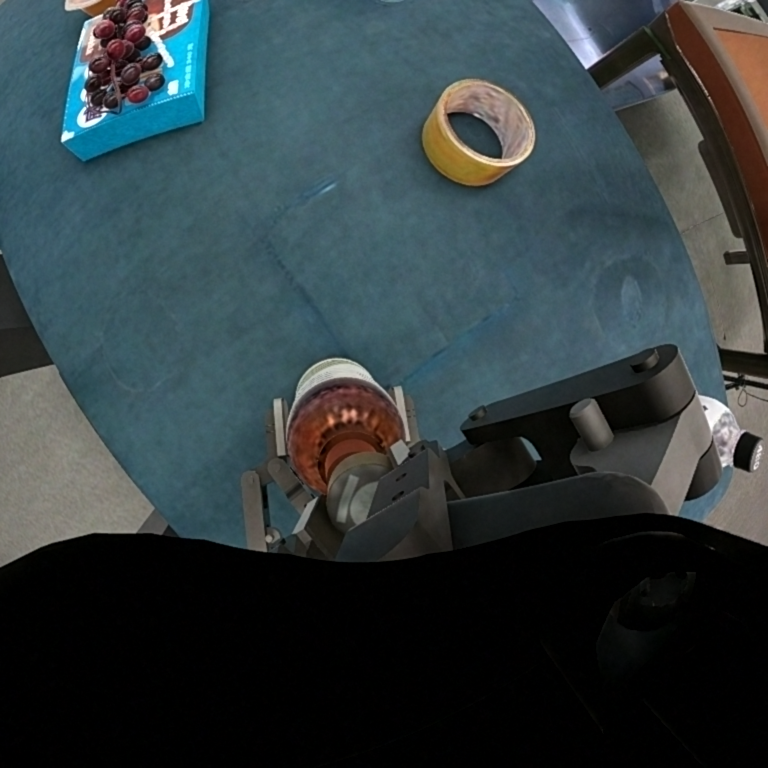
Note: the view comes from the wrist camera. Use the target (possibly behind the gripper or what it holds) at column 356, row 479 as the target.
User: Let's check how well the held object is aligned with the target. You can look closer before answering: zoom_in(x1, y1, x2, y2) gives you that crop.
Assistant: zoom_in(300, 410, 440, 550)
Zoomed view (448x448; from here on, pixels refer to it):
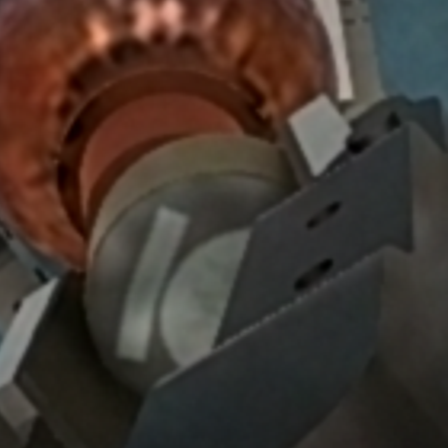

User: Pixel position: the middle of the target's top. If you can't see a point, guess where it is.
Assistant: (180, 222)

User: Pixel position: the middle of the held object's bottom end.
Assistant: (220, 258)

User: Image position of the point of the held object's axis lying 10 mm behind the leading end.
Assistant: (222, 284)

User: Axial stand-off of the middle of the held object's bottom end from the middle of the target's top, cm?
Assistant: 1.53 cm

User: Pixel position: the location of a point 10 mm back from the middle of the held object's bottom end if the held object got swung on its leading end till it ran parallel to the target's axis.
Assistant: (232, 297)

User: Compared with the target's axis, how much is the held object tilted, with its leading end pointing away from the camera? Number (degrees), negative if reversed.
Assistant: 10.3

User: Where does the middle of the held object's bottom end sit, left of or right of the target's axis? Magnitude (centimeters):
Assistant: 0.37 cm right

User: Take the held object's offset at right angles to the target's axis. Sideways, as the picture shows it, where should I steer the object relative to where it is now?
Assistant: Further left

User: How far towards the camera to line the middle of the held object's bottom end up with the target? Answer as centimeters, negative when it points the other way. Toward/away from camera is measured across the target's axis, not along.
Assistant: -0.11

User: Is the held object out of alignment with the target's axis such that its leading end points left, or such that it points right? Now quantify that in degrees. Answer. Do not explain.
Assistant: 4.4° right
